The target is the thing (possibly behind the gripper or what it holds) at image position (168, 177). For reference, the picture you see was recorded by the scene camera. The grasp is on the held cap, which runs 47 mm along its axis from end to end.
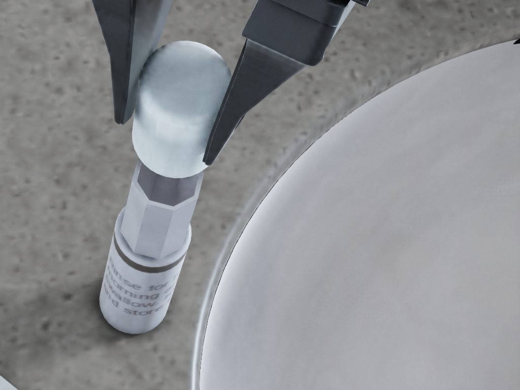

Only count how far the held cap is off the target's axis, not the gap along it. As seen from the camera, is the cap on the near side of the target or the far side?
far
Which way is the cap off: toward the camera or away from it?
Away from the camera, 12.4 mm.
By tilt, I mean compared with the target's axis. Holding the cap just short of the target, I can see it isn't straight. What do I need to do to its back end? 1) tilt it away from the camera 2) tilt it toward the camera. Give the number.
1
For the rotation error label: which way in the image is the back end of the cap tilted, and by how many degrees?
Left, 2°
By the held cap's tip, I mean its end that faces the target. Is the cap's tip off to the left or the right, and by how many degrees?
The right, 2°
